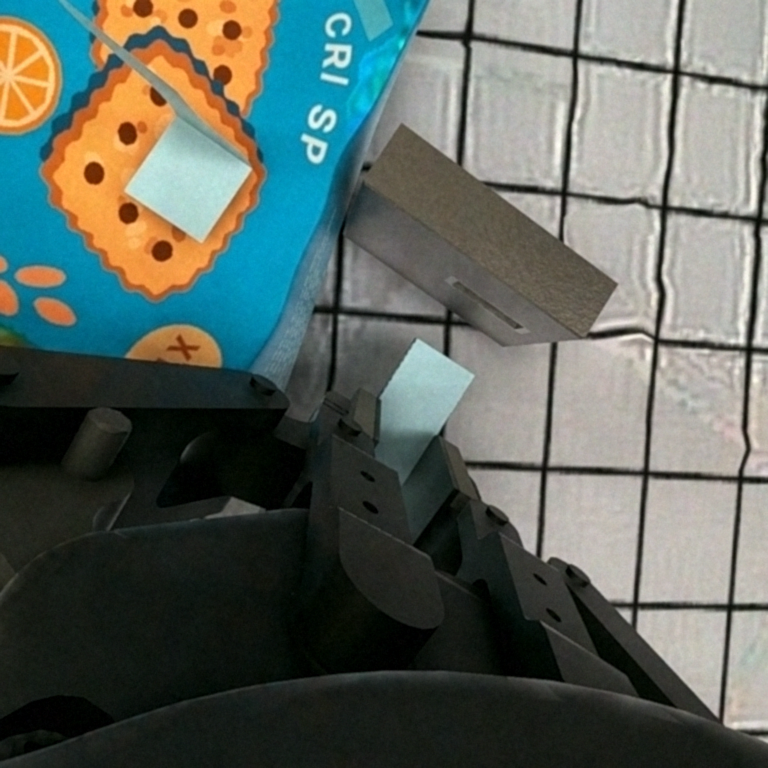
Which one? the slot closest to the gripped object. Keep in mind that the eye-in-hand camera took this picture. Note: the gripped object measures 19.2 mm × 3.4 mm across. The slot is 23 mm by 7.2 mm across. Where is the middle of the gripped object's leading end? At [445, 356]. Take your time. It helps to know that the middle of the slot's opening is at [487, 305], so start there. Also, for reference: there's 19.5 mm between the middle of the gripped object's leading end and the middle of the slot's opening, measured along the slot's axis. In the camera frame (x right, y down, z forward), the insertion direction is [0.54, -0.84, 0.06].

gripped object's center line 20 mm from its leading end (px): [405, 418]
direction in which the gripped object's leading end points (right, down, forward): [0.53, -0.84, -0.04]
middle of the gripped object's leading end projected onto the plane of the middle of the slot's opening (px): [483, 297]
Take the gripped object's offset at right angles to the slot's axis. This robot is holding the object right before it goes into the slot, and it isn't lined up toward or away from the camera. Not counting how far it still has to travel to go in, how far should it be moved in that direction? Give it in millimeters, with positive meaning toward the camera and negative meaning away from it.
-5 mm
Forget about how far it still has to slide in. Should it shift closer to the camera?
No
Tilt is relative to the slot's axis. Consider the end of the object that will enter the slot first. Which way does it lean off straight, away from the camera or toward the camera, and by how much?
Toward the camera, 6°
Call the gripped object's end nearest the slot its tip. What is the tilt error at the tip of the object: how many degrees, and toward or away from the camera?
6° toward the camera
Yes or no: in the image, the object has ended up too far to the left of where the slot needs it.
Yes
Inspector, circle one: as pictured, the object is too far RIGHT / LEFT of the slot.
Left
